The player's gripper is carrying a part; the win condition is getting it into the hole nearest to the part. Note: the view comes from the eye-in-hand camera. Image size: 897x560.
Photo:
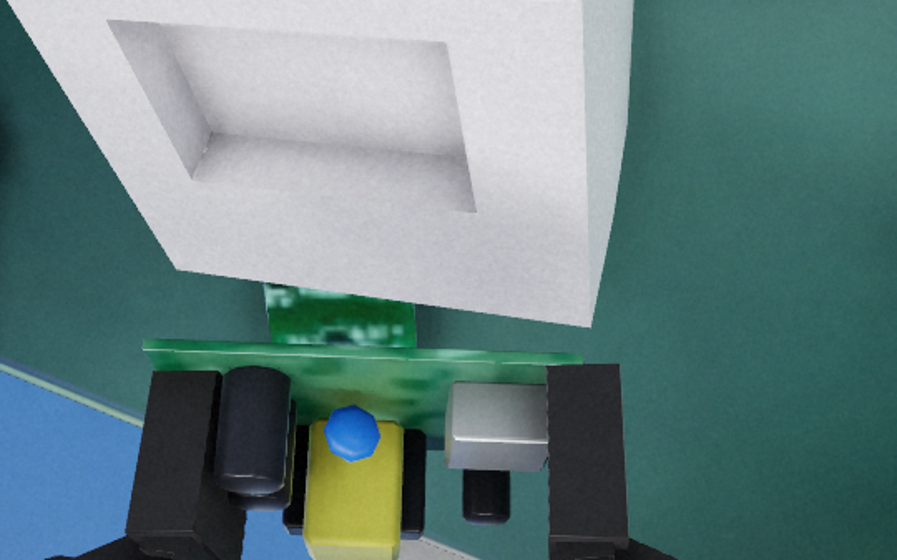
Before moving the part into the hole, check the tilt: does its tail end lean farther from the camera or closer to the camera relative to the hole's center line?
farther
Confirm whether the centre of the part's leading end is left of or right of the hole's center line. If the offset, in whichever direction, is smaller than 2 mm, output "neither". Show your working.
Leading end at (364, 397), hole at (301, 121)
Gap along the axis ≈ 42.9 mm
Pushed straight in, it lands at (445, 127)
Its miss has a component of 138.6 px right
Scale that way ≈ 6.92 px/mm
Offset = 138.6 / 6.92 = 20.0 mm
Final answer: right
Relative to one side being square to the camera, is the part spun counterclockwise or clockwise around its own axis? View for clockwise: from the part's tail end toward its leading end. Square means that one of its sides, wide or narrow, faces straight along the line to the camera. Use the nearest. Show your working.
Across its leading end, its midline runs from (172, 390) to (559, 404)
Square to the camera, that would run from (171, 388) to (558, 406)
So it's rolled about 2° counterclockwise
Final answer: counterclockwise
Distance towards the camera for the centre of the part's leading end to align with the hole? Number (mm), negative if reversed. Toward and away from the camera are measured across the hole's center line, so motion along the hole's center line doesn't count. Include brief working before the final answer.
Leading end at (364, 397), hole at (301, 121)
Gap along the axis ≈ 42.9 mm
Pushed straight in, it lands at (445, 127)
Its miss has a component of 41.2 px closer to the camera
Scale that way ≈ 4.13 px/mm
Offset = 41.2 / 4.13 = 10.0 mm
Final answer: -10.0
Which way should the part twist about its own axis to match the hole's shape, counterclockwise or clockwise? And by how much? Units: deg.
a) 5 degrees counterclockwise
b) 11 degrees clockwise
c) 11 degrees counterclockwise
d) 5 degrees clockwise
c
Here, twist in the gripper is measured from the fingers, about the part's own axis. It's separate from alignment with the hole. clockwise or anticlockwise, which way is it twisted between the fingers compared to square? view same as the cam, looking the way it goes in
clockwise
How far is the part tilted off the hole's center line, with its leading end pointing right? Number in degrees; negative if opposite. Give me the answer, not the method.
-13
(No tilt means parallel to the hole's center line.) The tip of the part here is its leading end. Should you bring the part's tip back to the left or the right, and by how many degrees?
The right, 13°
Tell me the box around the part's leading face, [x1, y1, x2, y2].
[143, 337, 584, 445]
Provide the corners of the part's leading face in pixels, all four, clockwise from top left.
(143, 337), (584, 353), (540, 445), (196, 432)
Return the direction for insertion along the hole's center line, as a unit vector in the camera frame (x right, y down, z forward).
[0.26, -0.86, 0.43]
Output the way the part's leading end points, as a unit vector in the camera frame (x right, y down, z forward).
[0.04, -0.93, 0.37]
